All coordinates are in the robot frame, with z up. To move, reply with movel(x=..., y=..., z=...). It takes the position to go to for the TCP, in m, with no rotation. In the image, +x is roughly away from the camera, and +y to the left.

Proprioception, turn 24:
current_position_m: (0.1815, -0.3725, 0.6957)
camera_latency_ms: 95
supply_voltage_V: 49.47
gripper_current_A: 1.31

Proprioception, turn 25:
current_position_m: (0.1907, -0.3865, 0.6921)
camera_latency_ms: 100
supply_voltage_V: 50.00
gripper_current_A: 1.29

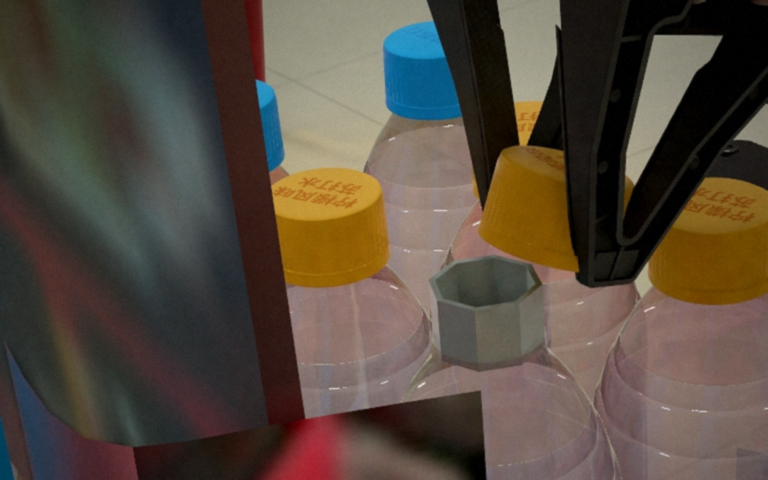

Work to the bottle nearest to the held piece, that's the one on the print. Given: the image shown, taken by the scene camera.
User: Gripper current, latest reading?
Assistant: 1.29 A
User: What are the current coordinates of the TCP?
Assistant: (0.1907, -0.3865, 0.6921)
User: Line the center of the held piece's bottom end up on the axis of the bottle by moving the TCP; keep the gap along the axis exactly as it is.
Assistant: movel(x=0.1943, y=-0.3721, z=0.6921)
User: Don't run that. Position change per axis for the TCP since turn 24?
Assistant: (0.0092, -0.0140, -0.0036)
